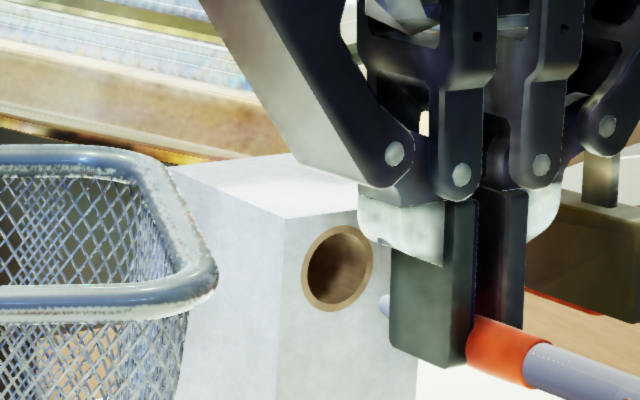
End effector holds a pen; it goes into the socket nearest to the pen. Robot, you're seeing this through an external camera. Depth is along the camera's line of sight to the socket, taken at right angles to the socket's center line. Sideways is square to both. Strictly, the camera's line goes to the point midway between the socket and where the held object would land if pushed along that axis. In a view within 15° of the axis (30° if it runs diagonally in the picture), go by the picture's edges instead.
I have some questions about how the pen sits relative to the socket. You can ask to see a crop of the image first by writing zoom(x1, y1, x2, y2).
zoom(260, 170, 460, 370)
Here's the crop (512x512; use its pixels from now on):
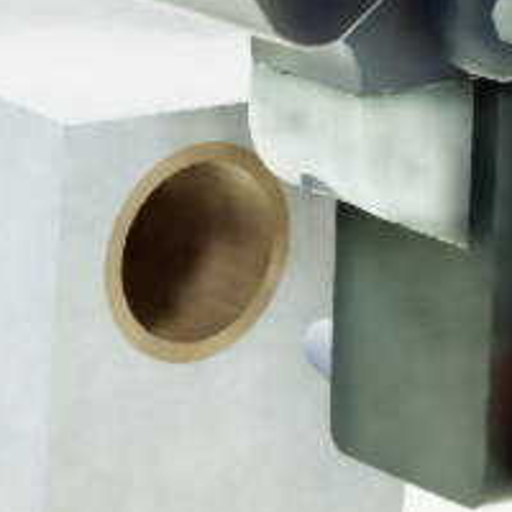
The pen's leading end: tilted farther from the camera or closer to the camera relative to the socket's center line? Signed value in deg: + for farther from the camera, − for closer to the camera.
1
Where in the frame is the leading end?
x=318, y=341
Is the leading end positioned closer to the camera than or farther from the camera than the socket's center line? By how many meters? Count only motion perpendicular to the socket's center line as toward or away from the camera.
0.0131 m farther
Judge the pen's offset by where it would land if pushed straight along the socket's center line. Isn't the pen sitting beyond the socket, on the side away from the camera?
Yes
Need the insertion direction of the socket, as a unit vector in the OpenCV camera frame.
[-0.58, -0.24, 0.78]
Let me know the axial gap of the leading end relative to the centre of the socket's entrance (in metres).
0.0050
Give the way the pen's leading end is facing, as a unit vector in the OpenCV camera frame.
[-0.58, -0.20, 0.79]
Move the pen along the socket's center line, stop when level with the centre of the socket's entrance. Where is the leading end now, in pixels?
x=285, y=326
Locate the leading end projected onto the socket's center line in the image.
x=231, y=267
